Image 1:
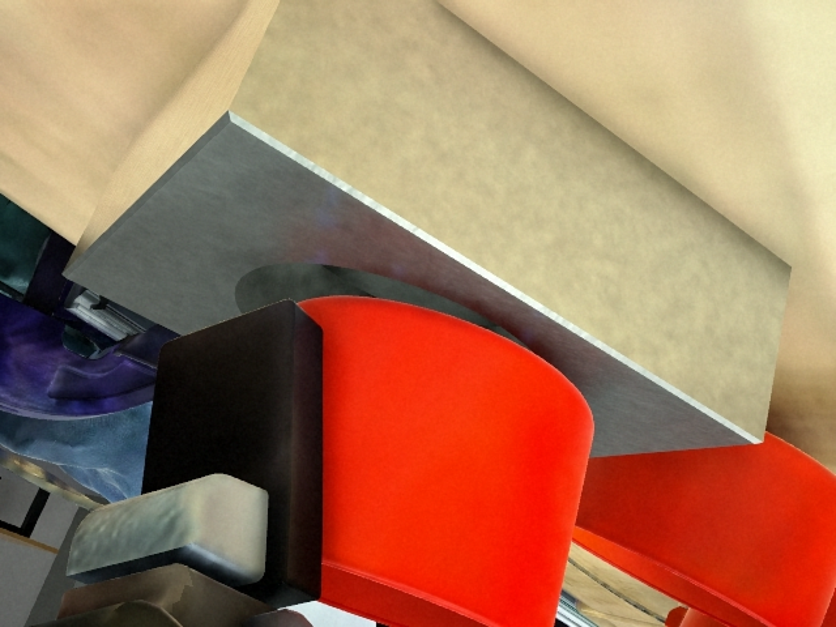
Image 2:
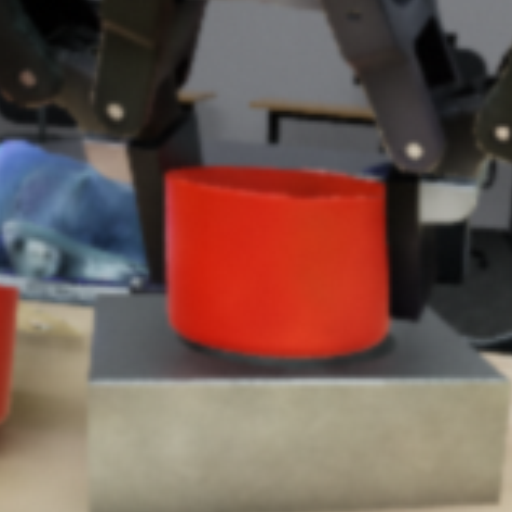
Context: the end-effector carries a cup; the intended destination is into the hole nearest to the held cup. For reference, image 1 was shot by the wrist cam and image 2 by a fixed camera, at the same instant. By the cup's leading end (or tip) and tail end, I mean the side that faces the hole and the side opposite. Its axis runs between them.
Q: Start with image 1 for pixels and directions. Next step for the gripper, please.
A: Shift the cup 0.7 cm to the left and 0.7 cm further from the camera. Then guide it straight in.

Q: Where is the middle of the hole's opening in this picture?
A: (391, 350)

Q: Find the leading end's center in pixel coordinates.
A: (433, 371)

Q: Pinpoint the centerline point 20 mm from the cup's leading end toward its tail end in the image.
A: (392, 495)

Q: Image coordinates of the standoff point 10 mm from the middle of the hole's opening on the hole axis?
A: (371, 406)

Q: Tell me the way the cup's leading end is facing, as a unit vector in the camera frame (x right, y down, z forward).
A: [0.30, -0.87, 0.39]

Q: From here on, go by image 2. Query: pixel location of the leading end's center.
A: (280, 331)

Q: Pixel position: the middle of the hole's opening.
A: (288, 336)

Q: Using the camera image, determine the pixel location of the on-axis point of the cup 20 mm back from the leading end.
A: (284, 247)

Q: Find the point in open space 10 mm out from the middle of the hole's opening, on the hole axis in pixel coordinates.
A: (290, 296)

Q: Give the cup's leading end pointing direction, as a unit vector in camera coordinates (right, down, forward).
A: [-0.10, 0.96, 0.27]

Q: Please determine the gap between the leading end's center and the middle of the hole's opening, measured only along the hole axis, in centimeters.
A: 0.4

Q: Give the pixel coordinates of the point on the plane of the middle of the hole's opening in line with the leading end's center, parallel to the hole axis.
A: (279, 346)

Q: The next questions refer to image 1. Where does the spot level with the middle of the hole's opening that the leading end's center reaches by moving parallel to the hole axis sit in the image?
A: (440, 350)
